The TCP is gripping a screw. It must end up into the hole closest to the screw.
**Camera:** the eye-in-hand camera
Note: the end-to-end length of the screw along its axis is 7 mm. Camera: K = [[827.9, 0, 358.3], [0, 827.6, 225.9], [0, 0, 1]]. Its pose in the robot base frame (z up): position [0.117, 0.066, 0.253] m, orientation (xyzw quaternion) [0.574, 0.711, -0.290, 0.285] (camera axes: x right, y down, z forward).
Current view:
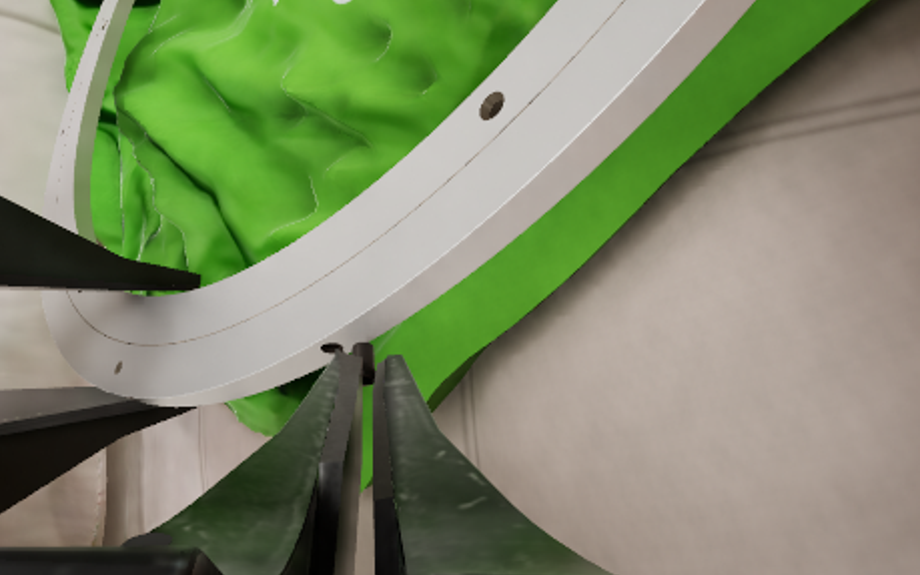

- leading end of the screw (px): (362, 348)
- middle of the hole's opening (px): (332, 348)
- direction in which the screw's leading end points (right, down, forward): [-0.02, -0.75, 0.67]
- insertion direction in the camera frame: [-0.01, -0.81, 0.59]
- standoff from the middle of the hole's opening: 2 mm
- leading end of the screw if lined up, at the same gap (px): (332, 356)
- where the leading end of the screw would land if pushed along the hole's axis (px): (362, 339)
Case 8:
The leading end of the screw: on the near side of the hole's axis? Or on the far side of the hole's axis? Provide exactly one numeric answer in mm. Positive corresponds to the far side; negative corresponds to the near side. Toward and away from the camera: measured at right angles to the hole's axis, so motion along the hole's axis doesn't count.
-4
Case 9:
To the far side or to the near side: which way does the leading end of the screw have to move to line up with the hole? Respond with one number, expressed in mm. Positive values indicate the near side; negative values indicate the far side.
-4
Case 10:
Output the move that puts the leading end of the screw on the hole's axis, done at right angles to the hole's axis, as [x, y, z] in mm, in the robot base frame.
[3.3, -5.5, 2.3]
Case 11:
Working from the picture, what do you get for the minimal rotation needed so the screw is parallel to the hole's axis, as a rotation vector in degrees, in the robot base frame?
[0, 3, -5]
